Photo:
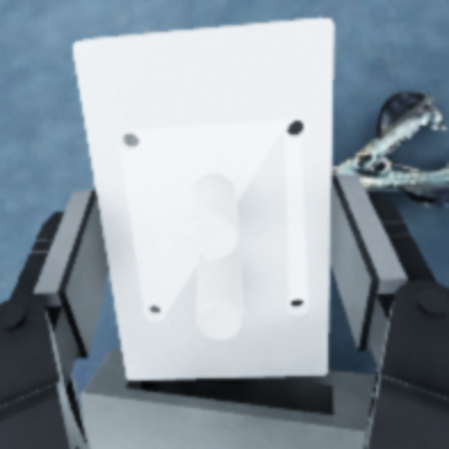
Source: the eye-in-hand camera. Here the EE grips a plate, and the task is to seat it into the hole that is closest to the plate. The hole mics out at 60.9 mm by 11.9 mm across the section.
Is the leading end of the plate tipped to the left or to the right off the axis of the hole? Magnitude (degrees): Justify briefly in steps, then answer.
Leading end at (225, 366)
50 mm back along its center line: (214, 217)
If it were straight, that would be at (214, 210)
The difference has a component of 1.0 px to the left
At about 3.65 px/mm, that's 1.0 / 3.65 = 0.3 mm
Its rear end leans asin(0.3 / 50) = 0° that way
Answer: 0°
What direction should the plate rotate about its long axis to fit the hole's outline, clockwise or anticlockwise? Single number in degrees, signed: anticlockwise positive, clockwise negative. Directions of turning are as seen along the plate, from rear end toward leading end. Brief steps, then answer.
Across its leading end, its midline runs from (129, 368) to (324, 363)
Matched to the hole, that would run from (134, 355) to (326, 378)
So it's rolled about 12° anticlockwise
Answer: -12
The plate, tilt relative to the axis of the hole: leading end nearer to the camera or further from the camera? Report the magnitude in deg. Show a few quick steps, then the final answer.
Leading end at (225, 366)
50 mm back along its center line: (214, 217)
If it were straight, that would be at (214, 210)
The difference has a component of 5.9 px nearer to the camera
At about 1.2 px/mm, that's 5.9 / 1.2 = 4.9 mm
Its rear end leans asin(4.9 / 50) = 6° that way, so its leading end points further from the camera
Answer: Further, 6°
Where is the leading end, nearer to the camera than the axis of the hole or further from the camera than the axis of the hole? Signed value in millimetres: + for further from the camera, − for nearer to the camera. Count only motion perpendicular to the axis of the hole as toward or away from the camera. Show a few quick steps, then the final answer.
Leading end at (225, 366), hole at (226, 386)
Gap along the axis ≈ 4.3 mm
Pushed straight in, it lands at (225, 378)
Its miss has a component of 8.5 px further from the camera
Scale that way ≈ 2.25 px/mm
Offset = 8.5 / 2.25 = 3.8 mm
Answer: 3.8
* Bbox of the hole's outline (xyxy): [124, 363, 334, 415]
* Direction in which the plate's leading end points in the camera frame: [0.09, 0.94, 0.33]
